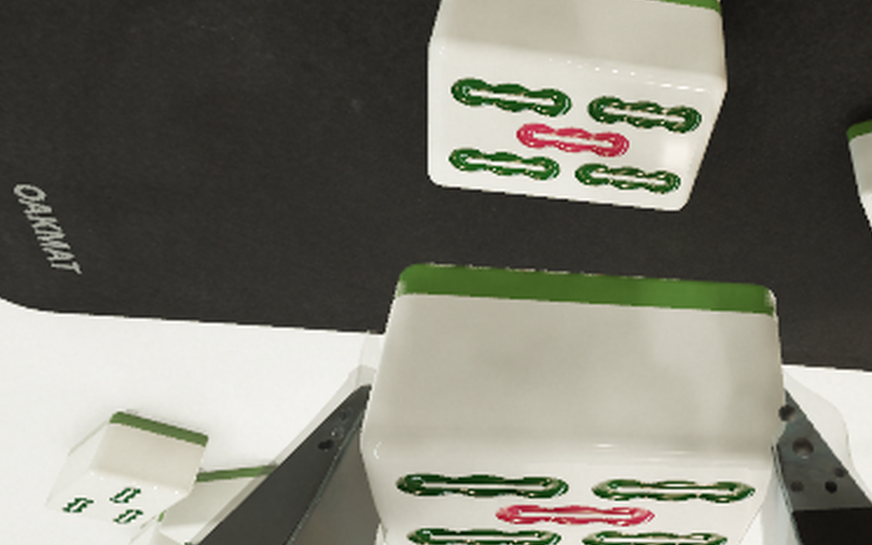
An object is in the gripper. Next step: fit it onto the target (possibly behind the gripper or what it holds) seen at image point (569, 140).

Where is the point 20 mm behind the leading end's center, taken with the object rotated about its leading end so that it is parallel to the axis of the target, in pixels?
[574, 500]
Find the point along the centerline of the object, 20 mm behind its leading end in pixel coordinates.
[574, 499]
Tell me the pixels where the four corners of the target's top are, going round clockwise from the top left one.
[429, 42], [729, 89], [680, 217], [424, 186]
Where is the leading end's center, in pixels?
[584, 341]
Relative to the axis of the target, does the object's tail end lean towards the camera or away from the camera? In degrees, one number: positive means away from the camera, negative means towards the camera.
-1
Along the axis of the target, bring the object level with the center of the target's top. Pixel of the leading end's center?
[597, 140]
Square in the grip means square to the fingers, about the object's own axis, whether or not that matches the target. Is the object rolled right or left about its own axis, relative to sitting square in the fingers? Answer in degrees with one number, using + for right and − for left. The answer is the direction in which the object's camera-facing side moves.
8
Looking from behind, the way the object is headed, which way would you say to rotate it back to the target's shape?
Clockwise.
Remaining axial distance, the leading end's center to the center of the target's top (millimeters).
34.9 mm
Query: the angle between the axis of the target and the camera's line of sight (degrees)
49°
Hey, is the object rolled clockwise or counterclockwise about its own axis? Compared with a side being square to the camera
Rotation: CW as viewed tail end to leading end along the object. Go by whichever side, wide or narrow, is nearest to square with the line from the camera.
Clockwise
